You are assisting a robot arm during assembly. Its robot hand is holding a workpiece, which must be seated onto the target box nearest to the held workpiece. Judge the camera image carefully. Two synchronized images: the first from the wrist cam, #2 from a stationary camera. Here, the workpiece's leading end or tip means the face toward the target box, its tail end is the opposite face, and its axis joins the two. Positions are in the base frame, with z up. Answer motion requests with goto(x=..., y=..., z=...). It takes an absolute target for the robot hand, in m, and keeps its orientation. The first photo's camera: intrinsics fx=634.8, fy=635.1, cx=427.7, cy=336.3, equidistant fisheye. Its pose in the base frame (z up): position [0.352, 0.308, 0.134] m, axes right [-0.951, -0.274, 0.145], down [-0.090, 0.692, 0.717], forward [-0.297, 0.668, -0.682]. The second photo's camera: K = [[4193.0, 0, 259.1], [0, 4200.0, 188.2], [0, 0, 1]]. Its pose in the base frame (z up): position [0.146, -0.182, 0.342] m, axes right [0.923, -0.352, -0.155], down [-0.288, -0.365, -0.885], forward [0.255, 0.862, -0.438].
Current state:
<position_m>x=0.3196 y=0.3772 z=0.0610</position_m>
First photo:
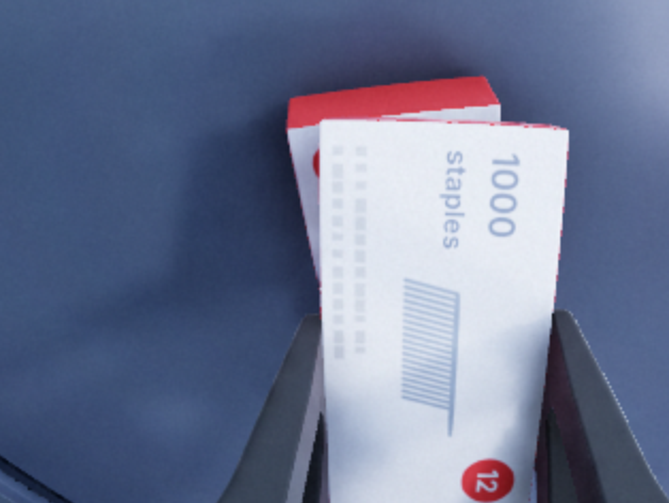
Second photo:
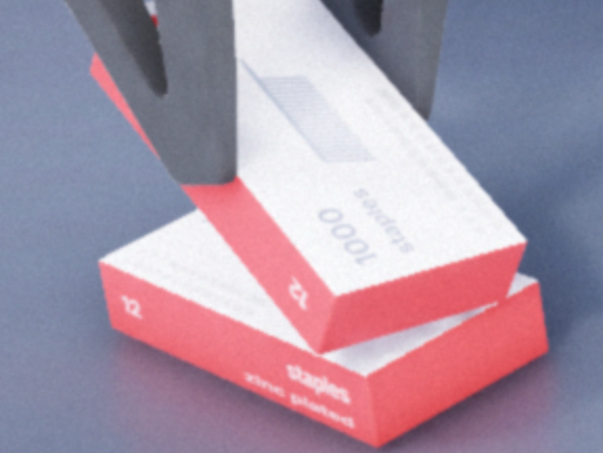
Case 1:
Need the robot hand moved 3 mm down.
goto(x=0.3196, y=0.3772, z=0.0580)
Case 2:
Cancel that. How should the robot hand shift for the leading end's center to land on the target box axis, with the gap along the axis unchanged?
goto(x=0.3215, y=0.3812, z=0.0610)
